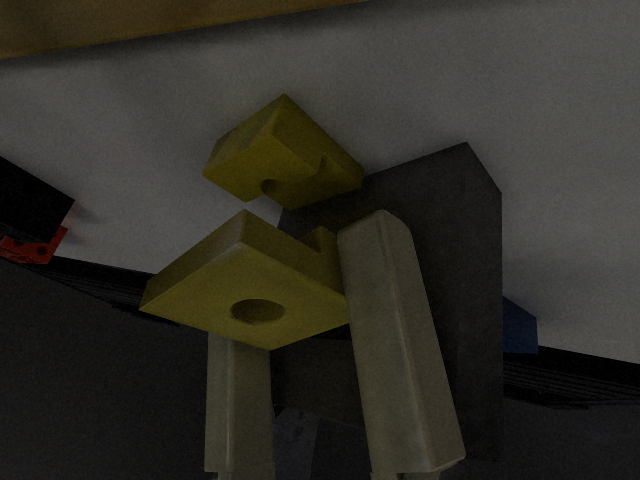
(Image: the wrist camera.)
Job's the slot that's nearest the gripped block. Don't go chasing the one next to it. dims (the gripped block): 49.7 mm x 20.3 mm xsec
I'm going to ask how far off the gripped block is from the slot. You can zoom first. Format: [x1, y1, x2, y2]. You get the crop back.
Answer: [90, 120, 450, 480]
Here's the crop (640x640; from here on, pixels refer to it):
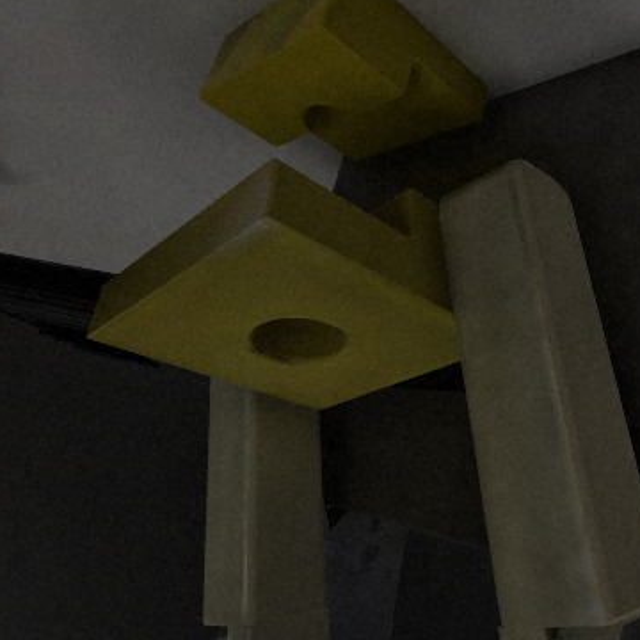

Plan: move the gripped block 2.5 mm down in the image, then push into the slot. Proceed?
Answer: Not yet. That move goes the wrong way. Twist the gripped block 17.3 degrees clockwise, as seen from its tail end. Move the gripped block 2.5 mm up in the image. Then slide it straight in.

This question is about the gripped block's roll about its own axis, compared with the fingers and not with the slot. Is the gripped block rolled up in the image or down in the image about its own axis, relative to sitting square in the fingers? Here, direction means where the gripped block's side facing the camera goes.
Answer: Up
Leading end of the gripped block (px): [403, 333]
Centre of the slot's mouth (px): [447, 340]
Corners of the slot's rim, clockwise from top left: [379, 300], [555, 287], [542, 398], [359, 384]
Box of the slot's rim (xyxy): [359, 287, 555, 398]
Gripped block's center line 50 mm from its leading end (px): [181, 231]
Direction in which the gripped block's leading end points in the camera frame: [0.68, 0.43, 0.59]
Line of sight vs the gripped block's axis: 48.6 degrees
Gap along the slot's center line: 12.5 mm
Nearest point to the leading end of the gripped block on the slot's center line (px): [408, 321]
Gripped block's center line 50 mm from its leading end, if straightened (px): [183, 230]
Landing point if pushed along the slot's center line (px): [443, 351]
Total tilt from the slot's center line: 0.6 degrees
